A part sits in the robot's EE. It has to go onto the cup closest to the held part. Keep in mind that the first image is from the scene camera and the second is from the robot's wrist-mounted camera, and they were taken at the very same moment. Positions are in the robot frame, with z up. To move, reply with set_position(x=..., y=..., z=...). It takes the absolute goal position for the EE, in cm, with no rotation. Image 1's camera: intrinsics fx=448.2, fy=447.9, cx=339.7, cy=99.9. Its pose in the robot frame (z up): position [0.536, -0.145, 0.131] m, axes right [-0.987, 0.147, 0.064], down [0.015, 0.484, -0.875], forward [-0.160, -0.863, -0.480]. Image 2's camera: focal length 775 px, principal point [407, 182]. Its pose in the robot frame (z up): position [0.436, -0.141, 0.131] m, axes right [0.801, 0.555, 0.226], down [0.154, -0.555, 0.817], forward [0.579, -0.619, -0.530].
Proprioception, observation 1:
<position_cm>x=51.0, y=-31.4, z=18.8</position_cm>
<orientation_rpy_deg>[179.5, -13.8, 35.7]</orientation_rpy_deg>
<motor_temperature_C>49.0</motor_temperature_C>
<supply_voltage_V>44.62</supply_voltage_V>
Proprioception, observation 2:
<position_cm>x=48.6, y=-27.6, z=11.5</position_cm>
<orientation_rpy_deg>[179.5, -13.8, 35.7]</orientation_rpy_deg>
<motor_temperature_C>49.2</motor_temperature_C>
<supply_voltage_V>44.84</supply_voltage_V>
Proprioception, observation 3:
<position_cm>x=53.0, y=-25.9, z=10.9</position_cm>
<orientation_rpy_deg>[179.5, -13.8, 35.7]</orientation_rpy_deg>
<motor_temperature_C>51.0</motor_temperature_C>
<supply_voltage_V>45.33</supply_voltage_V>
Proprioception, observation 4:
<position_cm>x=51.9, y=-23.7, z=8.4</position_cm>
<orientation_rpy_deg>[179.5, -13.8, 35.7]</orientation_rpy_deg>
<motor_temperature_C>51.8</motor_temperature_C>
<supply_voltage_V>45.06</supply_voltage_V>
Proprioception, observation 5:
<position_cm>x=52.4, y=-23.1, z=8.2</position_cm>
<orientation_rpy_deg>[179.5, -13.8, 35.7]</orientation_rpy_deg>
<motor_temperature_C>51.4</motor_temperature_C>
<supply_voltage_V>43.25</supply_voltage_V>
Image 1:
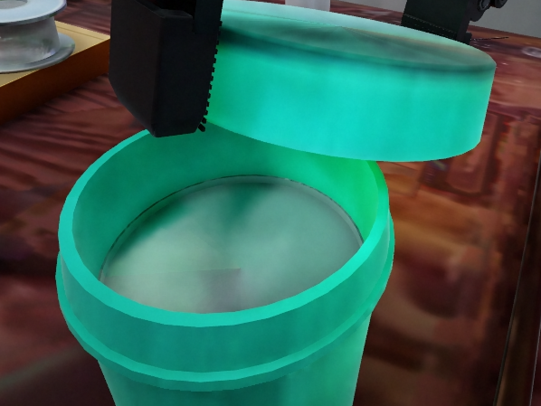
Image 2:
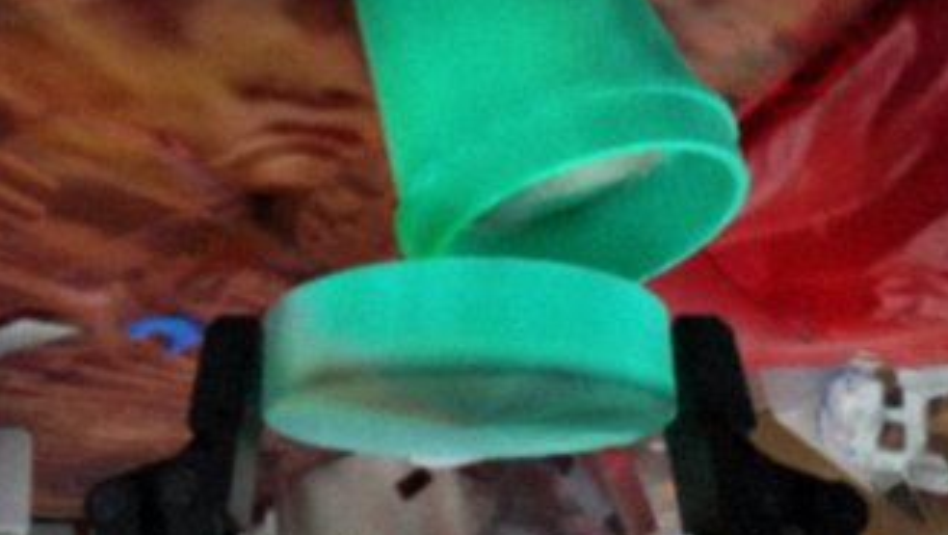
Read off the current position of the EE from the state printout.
x=52.4, y=-23.1, z=8.2
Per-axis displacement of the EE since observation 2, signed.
x=3.8, y=4.5, z=-3.3
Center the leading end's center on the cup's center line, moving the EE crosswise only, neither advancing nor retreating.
set_position(x=54.3, y=-21.5, z=8.2)
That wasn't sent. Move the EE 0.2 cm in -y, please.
set_position(x=52.4, y=-23.3, z=8.2)
